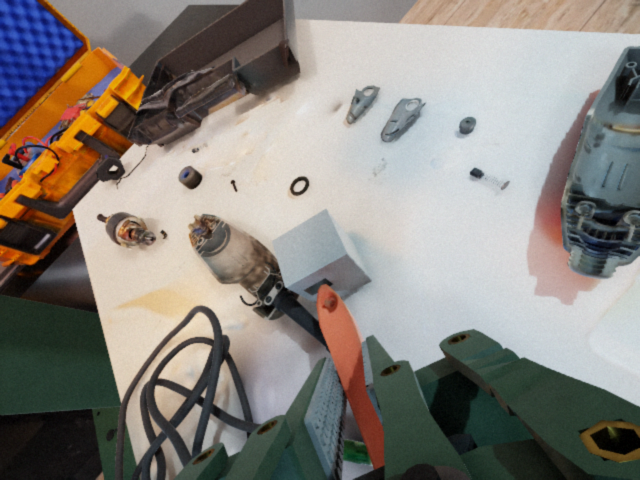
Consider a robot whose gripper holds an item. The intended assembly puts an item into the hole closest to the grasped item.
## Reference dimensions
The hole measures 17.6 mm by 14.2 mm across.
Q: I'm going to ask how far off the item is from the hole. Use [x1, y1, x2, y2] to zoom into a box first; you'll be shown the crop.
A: [240, 230, 370, 360]
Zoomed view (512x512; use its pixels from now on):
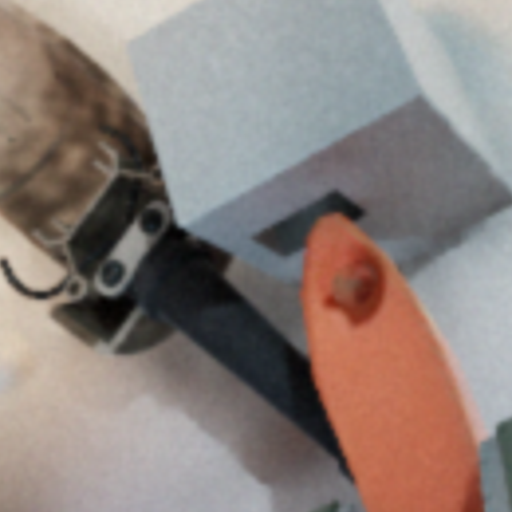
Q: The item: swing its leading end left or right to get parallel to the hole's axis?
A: Left
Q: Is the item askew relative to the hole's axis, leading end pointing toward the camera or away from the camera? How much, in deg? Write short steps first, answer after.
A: If it were straight, the item would be seen about 66° from end-on
It's seen about 53° from end-on
Its rear end leans 66 - 53 = 13° toward the camera, so its leading end points away from the camera
Answer: Away, 13 degrees
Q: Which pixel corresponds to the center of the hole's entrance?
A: [309, 225]
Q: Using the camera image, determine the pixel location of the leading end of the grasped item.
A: [337, 233]
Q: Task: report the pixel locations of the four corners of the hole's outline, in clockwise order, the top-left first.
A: [247, 237], [336, 189], [368, 213], [284, 258]
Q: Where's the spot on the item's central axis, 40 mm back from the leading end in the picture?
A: [406, 445]
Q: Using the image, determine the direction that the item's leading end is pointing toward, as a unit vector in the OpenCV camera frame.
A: [-0.23, -0.64, 0.73]
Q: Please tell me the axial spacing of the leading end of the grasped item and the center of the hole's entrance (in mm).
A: 3.4 mm
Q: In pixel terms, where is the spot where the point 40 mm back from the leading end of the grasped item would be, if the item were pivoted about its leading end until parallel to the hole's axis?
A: [425, 462]
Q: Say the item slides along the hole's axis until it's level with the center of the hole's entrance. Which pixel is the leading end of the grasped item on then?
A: [331, 216]
